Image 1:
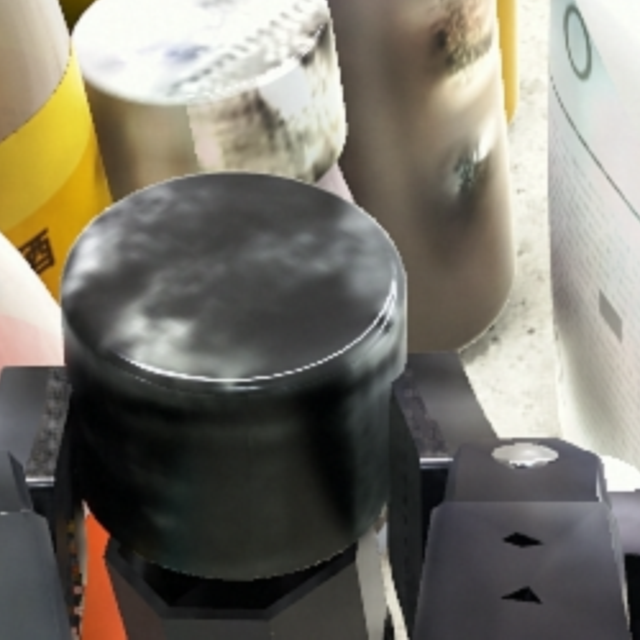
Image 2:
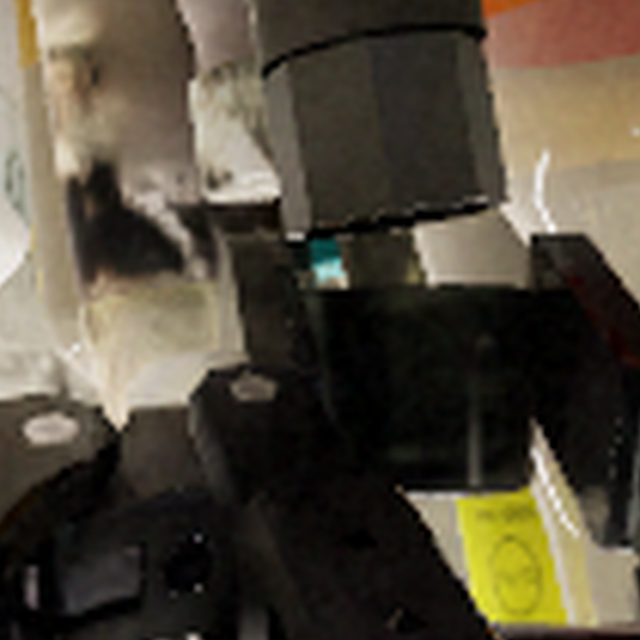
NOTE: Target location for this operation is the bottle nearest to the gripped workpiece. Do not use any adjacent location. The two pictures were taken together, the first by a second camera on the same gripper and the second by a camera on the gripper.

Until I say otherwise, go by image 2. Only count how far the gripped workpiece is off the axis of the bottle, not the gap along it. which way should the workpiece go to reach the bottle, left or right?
right
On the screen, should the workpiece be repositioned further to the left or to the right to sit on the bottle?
It should be repositioned further to the right.
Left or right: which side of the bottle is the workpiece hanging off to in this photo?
left
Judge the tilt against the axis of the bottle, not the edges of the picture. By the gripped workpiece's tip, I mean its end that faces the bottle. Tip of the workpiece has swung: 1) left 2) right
2
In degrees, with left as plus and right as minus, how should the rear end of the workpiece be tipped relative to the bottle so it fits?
-7°
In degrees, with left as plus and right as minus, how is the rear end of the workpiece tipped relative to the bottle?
+7°
